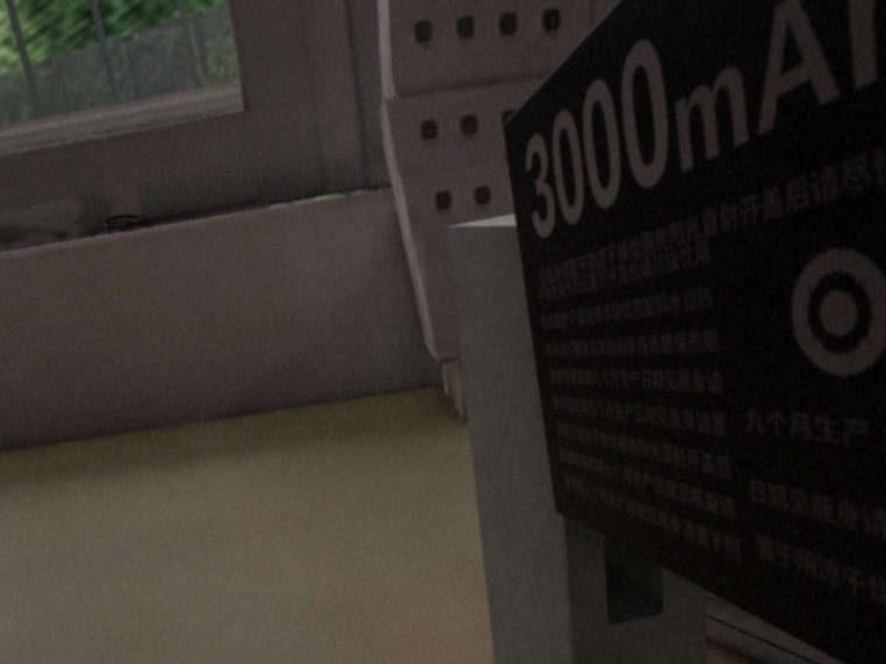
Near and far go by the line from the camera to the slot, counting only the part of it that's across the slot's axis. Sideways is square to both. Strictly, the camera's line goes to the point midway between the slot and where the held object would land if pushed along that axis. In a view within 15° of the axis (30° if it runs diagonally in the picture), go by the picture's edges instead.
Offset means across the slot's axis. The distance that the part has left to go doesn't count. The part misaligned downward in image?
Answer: No
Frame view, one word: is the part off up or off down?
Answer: up
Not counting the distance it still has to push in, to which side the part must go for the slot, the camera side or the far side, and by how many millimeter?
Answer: To the far side, 24.4 mm.
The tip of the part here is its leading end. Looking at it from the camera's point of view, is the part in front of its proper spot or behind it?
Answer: front
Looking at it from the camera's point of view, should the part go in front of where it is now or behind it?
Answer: behind
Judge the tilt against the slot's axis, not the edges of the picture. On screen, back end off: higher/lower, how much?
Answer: Higher, 9°
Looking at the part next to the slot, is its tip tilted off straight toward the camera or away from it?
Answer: Its tip is tilted off away from the camera.
